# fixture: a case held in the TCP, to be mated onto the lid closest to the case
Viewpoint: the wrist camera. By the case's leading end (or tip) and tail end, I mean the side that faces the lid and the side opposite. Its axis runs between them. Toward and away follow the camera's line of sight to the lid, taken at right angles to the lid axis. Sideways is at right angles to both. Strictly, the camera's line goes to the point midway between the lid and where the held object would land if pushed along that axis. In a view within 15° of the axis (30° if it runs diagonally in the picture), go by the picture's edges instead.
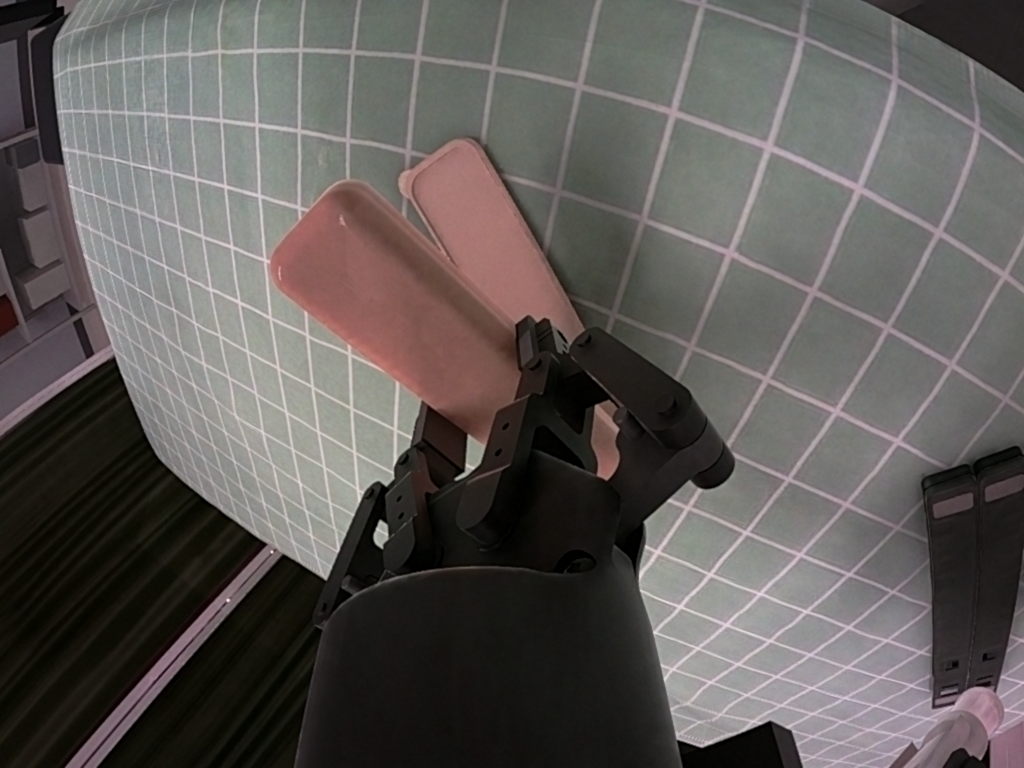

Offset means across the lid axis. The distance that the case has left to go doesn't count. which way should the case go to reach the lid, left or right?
right

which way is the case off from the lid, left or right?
left

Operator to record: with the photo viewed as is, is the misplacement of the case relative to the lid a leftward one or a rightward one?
Leftward

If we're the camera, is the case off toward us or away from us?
toward us

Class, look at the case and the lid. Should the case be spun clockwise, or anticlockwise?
clockwise

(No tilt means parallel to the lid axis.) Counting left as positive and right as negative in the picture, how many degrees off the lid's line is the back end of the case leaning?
-28°

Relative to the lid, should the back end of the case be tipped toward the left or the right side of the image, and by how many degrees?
Toward the left side, 28 degrees

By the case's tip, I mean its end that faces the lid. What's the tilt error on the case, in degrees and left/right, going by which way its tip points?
28° left
